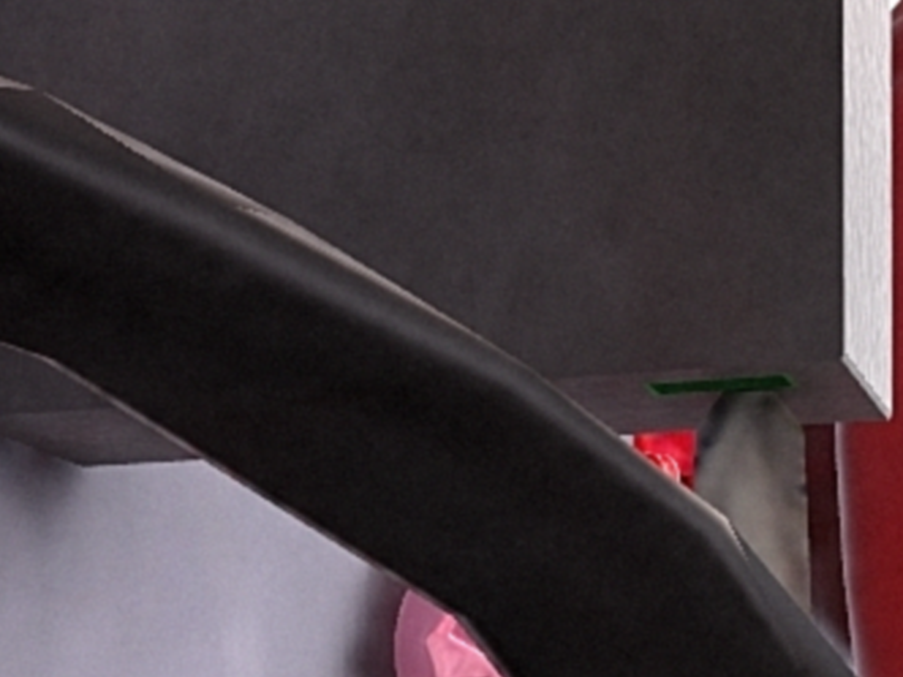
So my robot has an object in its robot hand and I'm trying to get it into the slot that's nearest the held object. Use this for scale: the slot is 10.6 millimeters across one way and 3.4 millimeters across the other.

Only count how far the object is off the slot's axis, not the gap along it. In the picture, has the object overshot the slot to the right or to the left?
It has overshot to the right.
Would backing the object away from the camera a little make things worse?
Yes
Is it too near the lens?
No
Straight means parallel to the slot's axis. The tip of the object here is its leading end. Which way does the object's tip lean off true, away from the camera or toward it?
Toward
